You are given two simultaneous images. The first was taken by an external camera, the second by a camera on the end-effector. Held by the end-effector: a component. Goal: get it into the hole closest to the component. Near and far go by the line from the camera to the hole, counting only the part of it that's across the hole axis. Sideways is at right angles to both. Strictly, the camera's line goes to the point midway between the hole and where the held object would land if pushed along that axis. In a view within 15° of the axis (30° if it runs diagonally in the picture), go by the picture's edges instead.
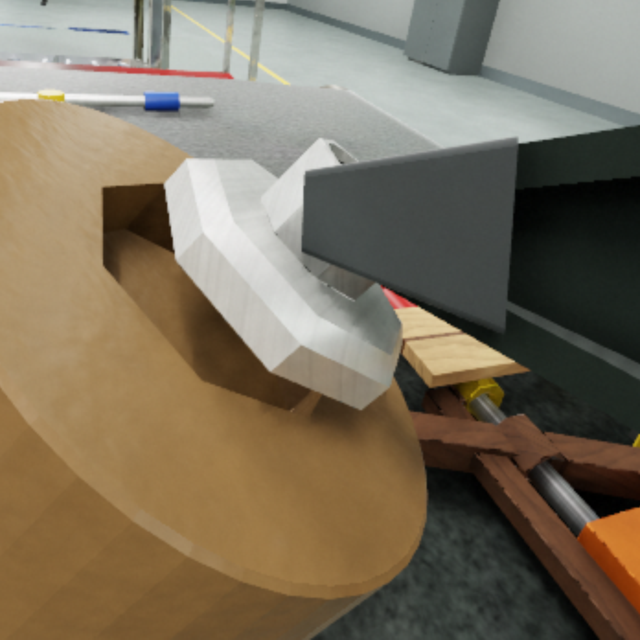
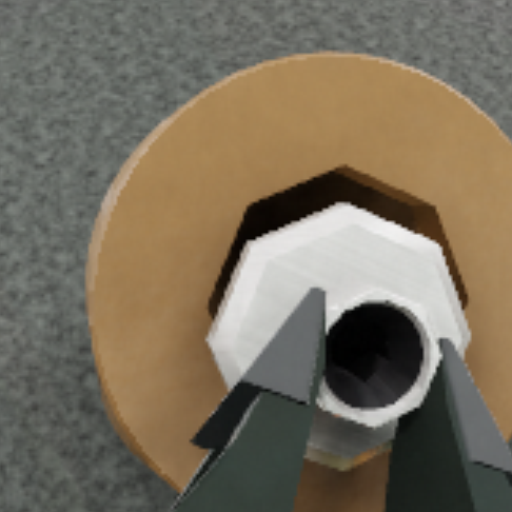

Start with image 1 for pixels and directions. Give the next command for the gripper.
Shift the component 6.0 mm to the left and 2.2 mm further from the camera. Then slide it straight in.
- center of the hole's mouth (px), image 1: [225, 282]
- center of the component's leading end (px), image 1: [275, 279]
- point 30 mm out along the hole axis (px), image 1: [340, 161]
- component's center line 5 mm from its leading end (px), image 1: [296, 260]
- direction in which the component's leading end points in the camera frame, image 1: [-0.67, 0.68, 0.28]
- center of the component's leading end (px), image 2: [337, 335]
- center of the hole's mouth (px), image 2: [343, 303]
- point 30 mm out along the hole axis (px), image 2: [398, 323]
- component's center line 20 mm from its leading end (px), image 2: [370, 356]
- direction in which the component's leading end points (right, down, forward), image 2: [-0.22, -0.07, 0.97]
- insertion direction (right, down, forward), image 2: [-0.24, -0.04, 0.97]
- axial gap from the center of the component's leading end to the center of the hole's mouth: 8.1 mm
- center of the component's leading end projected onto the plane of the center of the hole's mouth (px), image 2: [325, 329]
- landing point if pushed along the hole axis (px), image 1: [245, 310]
